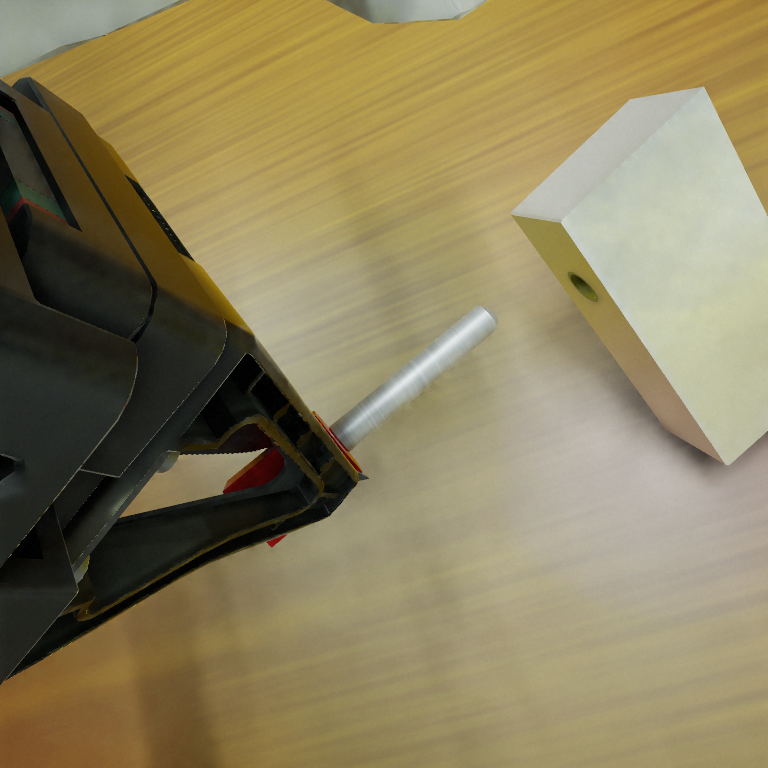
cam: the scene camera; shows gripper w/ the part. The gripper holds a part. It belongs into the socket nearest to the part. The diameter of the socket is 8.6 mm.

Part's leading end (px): (491, 314)
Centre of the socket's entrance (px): (582, 286)
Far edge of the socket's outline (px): (578, 289)
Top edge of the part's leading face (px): (481, 302)
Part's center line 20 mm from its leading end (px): (430, 364)
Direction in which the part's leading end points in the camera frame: [0.77, -0.63, 0.08]
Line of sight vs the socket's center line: 73 degrees
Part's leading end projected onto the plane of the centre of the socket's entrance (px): (555, 254)
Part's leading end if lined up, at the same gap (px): (519, 345)
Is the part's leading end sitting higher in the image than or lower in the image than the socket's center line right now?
Higher
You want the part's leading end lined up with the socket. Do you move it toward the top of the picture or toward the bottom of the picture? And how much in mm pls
10.7 mm down
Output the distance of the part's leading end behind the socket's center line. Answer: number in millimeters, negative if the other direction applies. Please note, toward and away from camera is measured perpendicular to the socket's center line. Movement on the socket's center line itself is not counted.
-2.8
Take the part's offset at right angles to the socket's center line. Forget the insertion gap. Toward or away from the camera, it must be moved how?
Away from the camera
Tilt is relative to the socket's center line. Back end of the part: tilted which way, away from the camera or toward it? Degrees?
Toward the camera, 8°
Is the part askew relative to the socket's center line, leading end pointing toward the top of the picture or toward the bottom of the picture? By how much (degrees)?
3 degrees down
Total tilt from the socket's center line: 9 degrees
